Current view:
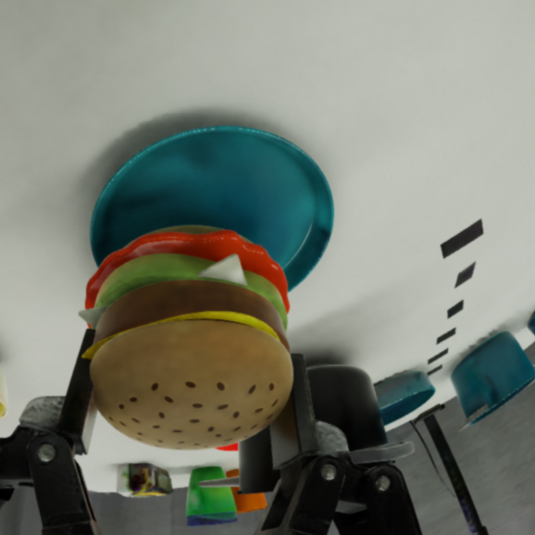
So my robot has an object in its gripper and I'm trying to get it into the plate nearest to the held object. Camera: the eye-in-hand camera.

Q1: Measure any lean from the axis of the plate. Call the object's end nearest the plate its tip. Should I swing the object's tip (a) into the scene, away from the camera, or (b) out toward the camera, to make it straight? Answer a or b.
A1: b
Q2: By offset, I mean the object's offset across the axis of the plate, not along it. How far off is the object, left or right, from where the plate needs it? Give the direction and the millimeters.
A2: 13.5 mm left
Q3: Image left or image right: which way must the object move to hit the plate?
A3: Image right
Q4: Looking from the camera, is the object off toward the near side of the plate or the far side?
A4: Far side
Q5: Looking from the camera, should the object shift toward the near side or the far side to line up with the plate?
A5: Near side
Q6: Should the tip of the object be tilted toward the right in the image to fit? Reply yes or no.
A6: no
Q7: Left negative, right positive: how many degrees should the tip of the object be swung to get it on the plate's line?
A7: -2°
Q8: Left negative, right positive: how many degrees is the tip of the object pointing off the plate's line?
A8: 2°
